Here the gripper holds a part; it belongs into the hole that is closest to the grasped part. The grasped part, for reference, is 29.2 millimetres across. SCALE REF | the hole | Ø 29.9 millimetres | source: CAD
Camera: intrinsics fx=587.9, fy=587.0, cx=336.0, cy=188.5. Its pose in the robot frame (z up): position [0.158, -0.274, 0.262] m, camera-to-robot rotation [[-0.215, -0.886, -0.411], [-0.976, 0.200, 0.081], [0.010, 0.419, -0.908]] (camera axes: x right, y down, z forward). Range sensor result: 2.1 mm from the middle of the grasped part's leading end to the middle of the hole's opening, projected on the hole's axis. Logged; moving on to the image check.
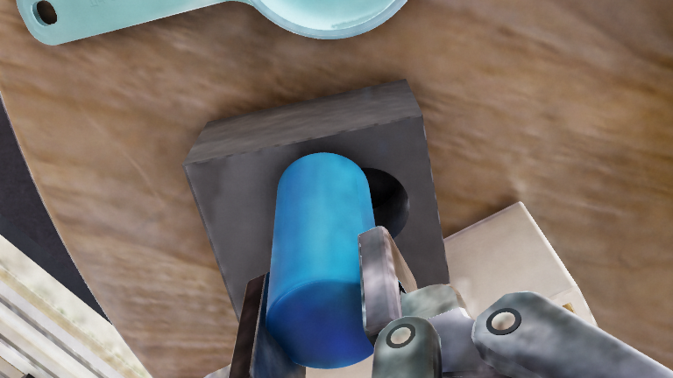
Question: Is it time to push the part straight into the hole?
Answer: No. Tilt the part's back end 7 degrees toward the camera, pivoting on its leading end. Shift the part 12.8 mm right and 8.0 mm away from the camera. Then slide it straight in.

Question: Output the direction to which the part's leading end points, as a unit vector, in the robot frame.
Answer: [0.12, 0.00, -0.99]

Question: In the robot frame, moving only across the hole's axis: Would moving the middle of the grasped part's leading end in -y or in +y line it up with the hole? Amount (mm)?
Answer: -y, 11.3 mm

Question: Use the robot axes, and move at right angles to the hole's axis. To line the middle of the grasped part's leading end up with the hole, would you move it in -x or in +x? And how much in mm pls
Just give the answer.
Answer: -x, 10.1 mm

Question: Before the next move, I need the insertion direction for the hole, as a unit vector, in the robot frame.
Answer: [0.00, 0.00, -1.00]

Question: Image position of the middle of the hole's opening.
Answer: x=363, y=209

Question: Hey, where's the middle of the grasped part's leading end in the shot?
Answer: x=323, y=192

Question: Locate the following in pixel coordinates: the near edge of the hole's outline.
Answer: x=362, y=167

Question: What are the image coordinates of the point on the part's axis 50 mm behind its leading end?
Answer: x=327, y=298

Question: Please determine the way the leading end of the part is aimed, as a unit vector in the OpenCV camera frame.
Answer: [-0.04, -0.52, 0.85]

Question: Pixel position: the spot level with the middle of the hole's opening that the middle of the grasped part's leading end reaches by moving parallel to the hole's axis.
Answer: x=323, y=189
